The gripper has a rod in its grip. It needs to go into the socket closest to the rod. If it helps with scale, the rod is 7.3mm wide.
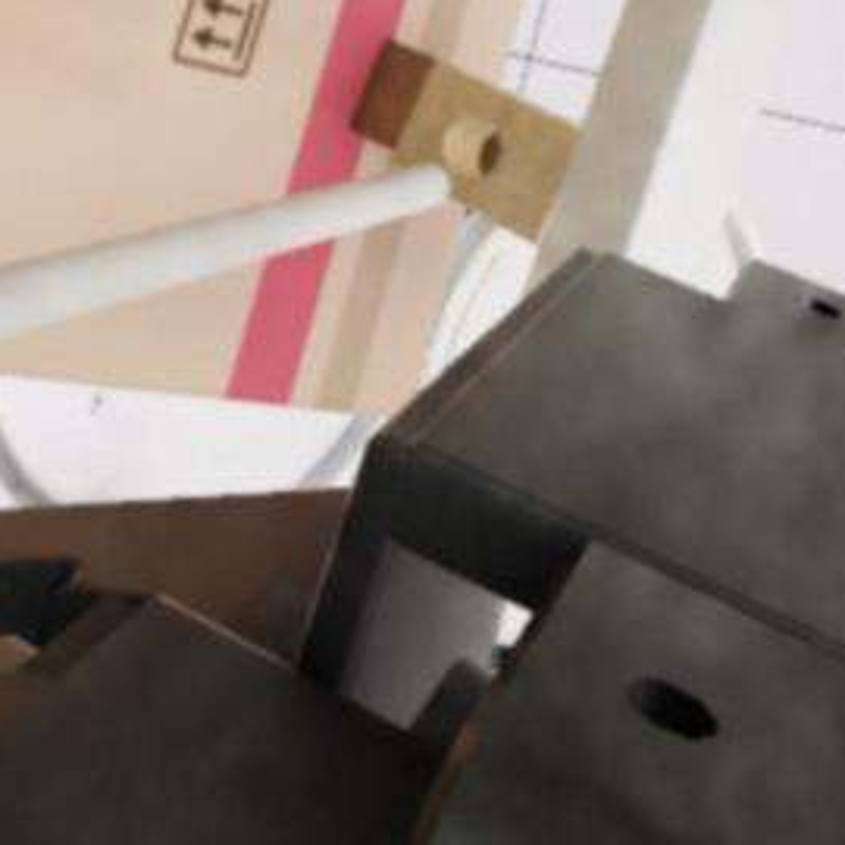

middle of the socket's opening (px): (471, 147)
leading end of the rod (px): (429, 184)
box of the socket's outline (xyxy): [443, 115, 500, 179]
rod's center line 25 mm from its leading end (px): (366, 201)
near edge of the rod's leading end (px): (448, 190)
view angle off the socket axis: 26°
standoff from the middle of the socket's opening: 6 mm
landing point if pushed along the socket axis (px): (443, 189)
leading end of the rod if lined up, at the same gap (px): (457, 142)

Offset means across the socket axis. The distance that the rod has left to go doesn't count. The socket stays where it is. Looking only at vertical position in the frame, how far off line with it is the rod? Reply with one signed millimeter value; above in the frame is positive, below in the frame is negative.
-8 mm

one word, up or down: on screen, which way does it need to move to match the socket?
up

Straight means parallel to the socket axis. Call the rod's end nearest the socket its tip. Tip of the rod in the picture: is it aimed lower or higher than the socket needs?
higher

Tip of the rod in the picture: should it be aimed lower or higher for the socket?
lower

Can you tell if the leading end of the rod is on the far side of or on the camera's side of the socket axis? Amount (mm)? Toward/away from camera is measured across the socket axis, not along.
3 mm to the far side

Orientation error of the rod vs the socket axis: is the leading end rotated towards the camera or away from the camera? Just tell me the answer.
away
